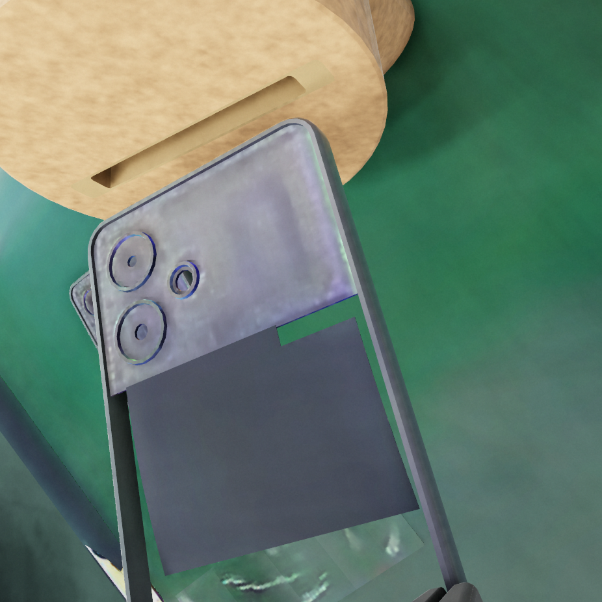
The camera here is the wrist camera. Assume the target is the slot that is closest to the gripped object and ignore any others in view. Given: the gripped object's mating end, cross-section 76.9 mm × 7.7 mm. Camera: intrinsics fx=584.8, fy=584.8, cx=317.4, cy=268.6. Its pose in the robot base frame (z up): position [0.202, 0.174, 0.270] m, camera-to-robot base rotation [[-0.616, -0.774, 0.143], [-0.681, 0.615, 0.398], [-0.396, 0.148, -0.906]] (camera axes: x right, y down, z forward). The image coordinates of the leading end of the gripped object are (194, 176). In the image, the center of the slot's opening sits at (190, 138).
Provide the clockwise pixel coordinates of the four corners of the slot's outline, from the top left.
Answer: (88, 178), (291, 74), (307, 91), (109, 189)

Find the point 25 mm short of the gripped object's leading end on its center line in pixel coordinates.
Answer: (211, 258)

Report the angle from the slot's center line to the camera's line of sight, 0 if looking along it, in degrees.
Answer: 53

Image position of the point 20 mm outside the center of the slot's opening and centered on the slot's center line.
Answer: (191, 195)

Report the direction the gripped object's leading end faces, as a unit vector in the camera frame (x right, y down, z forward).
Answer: [-0.26, -0.90, 0.36]

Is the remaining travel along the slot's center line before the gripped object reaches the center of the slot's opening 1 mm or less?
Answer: no

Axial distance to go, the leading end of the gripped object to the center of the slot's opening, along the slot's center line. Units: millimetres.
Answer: 19.6 mm

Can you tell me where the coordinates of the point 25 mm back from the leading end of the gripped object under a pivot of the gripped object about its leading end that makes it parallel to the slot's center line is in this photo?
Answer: (196, 259)

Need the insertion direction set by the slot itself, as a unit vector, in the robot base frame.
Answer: [0.83, -0.33, -0.45]

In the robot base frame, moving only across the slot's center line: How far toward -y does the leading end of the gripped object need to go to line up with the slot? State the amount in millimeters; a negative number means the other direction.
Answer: -7.2

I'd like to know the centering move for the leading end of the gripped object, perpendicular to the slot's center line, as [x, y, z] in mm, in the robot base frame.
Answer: [-0.3, 7.2, -5.7]

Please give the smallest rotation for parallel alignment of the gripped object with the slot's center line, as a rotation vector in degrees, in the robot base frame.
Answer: [-1, 7, -6]

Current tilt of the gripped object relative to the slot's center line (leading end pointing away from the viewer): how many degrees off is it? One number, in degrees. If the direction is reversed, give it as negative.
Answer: 0

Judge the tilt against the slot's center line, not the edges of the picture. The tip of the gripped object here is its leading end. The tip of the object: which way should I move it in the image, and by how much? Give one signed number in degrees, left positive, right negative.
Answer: -9°

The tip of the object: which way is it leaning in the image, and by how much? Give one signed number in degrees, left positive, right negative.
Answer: 9°

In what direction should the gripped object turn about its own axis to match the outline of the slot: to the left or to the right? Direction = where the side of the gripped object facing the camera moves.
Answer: left

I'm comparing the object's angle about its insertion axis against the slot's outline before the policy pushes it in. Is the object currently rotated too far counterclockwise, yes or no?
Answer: No.

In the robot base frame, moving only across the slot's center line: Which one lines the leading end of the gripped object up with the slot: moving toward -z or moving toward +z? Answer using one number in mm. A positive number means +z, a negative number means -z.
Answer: -5.7

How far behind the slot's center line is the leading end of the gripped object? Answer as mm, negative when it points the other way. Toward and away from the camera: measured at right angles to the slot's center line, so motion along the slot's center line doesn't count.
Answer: -9.1
